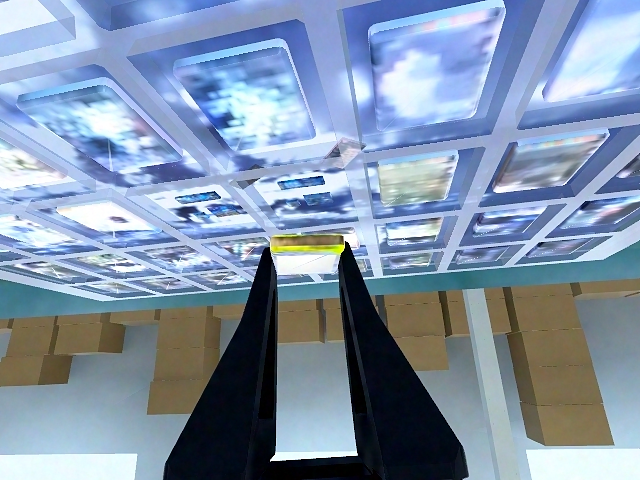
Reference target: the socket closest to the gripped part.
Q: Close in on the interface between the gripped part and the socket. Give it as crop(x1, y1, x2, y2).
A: crop(190, 120, 400, 330)
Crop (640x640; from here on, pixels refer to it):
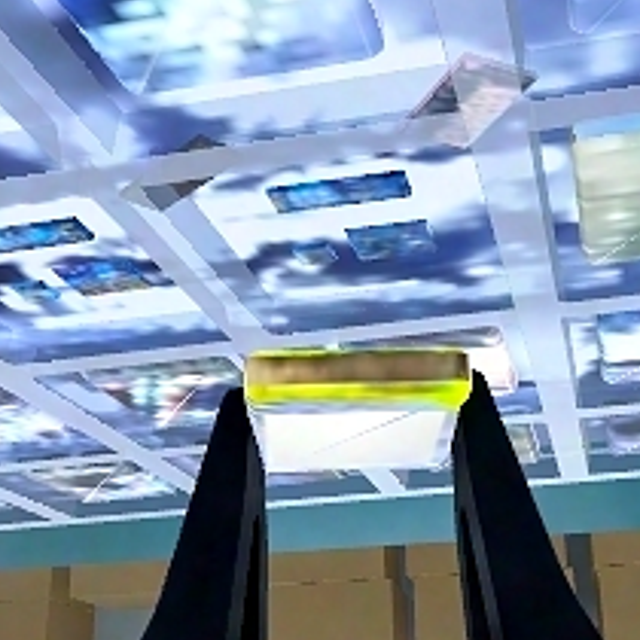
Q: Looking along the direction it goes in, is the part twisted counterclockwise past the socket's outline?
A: No.
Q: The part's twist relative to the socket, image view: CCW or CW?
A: CW
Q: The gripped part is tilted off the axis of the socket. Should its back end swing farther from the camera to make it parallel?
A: Yes
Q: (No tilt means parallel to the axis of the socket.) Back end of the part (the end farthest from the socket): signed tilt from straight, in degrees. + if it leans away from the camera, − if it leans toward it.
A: -1.7°
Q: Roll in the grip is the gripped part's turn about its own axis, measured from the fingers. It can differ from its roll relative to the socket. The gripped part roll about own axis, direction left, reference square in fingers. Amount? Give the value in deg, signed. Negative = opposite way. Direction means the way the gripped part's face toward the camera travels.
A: -3.0
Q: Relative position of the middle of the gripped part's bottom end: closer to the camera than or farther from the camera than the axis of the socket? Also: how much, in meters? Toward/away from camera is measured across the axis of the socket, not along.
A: Farther, 0.0084 m
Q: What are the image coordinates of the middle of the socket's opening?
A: (352, 255)
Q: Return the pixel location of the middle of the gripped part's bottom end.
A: (354, 395)
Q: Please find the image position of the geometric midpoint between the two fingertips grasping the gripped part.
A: (354, 395)
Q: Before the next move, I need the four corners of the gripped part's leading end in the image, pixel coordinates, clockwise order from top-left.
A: (242, 349), (471, 344), (443, 432), (258, 437)
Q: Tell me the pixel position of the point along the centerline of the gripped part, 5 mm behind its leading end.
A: (355, 432)
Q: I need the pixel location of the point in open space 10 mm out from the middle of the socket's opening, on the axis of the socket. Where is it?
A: (353, 329)
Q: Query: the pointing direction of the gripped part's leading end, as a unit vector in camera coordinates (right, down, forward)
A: [-0.05, -0.93, 0.37]
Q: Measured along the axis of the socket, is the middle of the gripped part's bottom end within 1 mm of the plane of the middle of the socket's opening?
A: No
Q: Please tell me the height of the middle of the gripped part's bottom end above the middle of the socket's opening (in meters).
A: 0.0158 m
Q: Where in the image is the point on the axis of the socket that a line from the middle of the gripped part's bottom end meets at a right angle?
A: (355, 373)
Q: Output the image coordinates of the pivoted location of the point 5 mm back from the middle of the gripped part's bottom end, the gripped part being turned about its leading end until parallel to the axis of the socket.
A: (355, 433)
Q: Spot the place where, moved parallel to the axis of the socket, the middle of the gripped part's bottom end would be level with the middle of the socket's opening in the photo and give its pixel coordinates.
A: (351, 283)
